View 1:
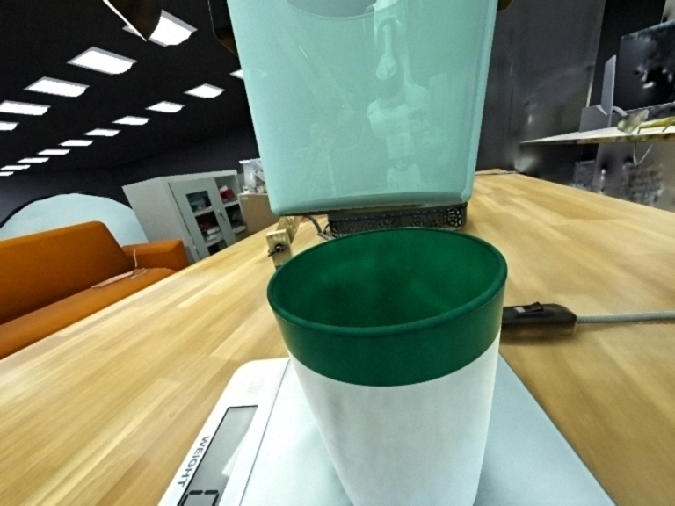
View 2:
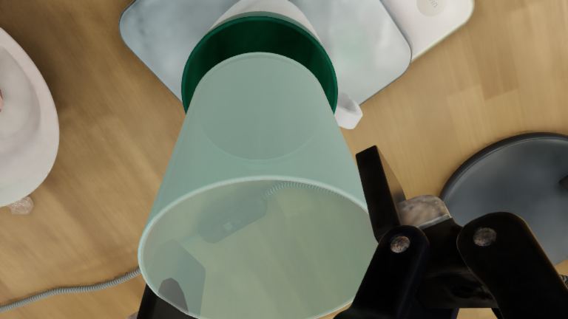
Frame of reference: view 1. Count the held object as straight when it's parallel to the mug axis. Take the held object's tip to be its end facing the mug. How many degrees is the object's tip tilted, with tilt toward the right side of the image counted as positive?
-6°

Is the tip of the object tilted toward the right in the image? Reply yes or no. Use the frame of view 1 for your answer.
no

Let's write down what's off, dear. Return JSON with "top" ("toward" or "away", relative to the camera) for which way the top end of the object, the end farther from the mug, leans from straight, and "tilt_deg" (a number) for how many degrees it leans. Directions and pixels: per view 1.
{"top": "away", "tilt_deg": 13}
